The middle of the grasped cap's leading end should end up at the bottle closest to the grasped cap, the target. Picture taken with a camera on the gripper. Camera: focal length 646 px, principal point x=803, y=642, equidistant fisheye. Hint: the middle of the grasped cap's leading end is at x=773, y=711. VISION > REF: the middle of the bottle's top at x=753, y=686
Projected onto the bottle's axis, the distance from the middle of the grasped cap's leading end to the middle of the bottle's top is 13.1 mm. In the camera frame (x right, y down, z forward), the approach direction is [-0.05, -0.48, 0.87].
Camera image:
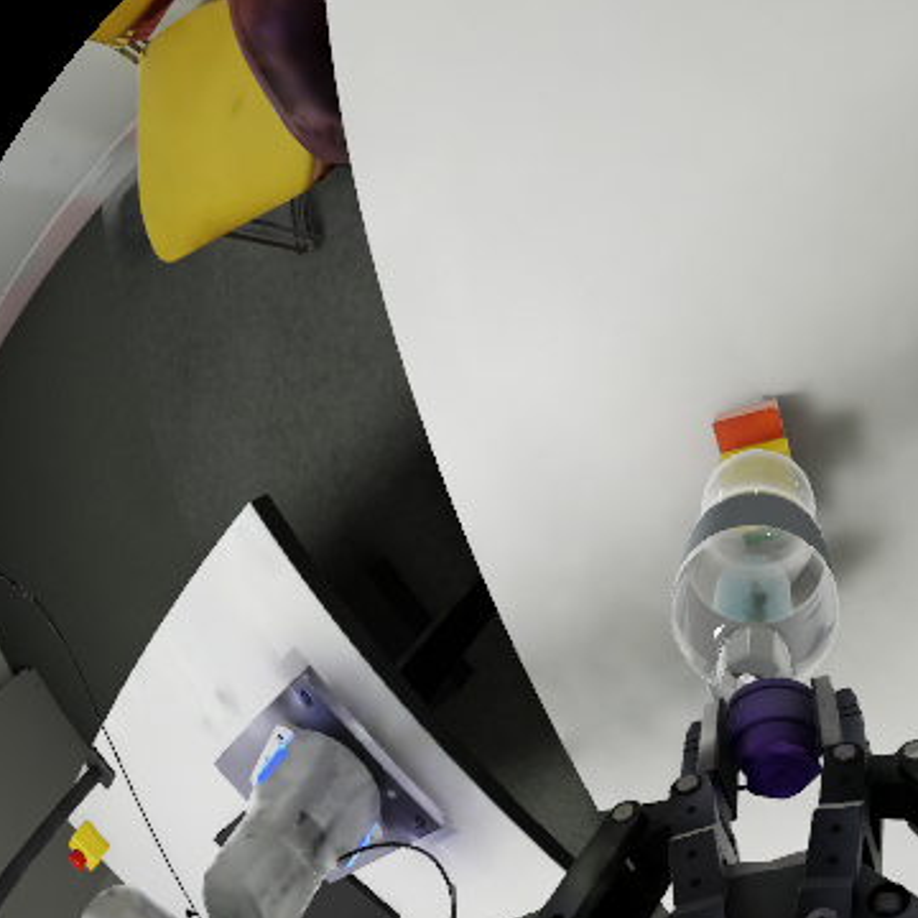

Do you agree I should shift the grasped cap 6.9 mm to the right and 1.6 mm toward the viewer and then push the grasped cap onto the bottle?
No. That move goes the wrong way. Swing the grasped cap's tail end 3.1 degrees to the left and 11.2 degrees toward the viewer, pivoting on its leading end. Move the grasped cap 6.9 mm to the left and 1.6 mm toward the viewer. Then guide it straight on.

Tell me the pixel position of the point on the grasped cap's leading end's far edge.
x=772, y=743

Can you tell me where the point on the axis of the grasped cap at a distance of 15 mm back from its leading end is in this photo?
x=776, y=745

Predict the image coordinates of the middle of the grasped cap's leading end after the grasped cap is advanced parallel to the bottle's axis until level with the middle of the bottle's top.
x=773, y=690

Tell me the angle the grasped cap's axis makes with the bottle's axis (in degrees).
11.6

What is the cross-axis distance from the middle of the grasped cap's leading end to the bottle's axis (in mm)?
7.1
